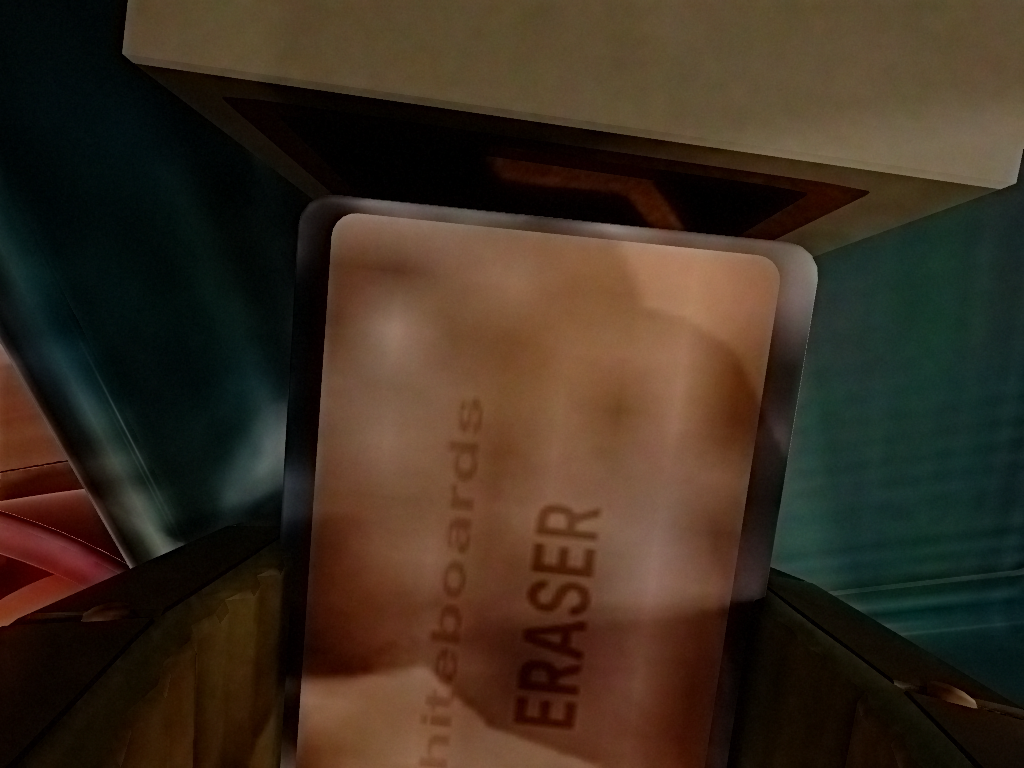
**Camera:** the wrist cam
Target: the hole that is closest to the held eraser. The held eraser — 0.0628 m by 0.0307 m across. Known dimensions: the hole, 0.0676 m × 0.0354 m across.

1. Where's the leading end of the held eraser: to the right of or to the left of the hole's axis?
Right

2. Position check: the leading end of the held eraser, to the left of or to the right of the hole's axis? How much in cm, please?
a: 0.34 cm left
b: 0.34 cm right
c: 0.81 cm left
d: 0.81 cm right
b

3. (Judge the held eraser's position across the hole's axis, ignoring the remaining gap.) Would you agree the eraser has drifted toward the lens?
Yes

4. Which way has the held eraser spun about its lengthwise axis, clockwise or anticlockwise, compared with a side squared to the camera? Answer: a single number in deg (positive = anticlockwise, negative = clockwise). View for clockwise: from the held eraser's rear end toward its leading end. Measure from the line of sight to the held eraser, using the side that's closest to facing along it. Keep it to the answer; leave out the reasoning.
-3

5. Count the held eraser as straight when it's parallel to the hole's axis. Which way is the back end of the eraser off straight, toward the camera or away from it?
Away from the camera, by 2°.

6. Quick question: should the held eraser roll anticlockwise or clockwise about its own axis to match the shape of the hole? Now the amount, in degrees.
Anticlockwise, 1 deg

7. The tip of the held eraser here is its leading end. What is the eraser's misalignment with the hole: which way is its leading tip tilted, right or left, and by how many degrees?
Left, 3 degrees

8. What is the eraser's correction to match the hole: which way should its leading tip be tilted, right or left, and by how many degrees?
Right, 3 degrees
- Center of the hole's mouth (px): [537, 200]
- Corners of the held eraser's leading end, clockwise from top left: [305, 189], [818, 242], [713, 276], [379, 241]
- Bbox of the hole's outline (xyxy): [275, 113, 812, 255]
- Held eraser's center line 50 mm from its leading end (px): [517, 561]
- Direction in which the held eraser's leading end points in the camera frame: [0.10, -0.99, -0.09]
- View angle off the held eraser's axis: 78 deg
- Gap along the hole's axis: 0.78 cm
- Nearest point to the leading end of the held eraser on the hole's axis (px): [529, 248]
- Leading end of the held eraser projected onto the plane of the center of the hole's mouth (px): [560, 190]
